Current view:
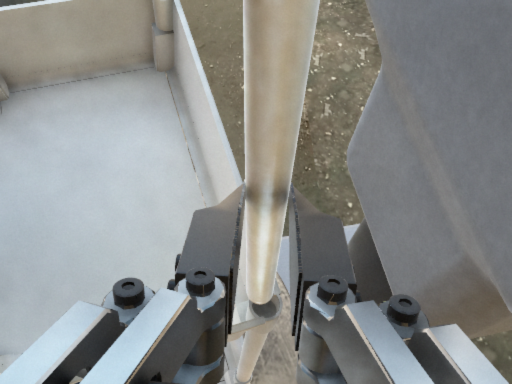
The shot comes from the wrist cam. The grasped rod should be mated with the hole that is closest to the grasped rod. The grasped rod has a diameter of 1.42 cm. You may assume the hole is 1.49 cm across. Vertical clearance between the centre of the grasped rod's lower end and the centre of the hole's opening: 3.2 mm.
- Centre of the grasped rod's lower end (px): (259, 291)
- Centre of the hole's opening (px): (265, 303)
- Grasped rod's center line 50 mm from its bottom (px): (262, 259)
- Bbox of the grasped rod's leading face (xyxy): [246, 278, 273, 304]
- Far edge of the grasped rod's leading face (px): (263, 279)
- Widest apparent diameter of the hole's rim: 28 px
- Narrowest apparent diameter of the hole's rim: 27 px
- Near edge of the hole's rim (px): (261, 317)
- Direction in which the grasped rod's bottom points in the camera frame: [-0.01, 0.47, 0.88]
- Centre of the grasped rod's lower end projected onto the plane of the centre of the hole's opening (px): (259, 293)

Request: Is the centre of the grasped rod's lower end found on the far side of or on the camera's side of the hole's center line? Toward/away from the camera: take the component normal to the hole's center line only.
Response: Far side

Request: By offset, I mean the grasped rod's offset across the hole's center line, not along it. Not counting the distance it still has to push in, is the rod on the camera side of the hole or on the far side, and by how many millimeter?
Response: On the far side, 4.6 mm.

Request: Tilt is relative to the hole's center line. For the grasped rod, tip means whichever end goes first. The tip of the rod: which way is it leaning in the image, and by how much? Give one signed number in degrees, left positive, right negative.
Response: -3°

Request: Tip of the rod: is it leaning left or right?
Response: Right.

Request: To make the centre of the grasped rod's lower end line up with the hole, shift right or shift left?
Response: Right

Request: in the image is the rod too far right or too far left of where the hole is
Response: too far left

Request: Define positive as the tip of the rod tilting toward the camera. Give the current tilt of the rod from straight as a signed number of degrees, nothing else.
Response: -2

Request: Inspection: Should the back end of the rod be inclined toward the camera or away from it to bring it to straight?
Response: The back end should be inclined 2° away from the camera.
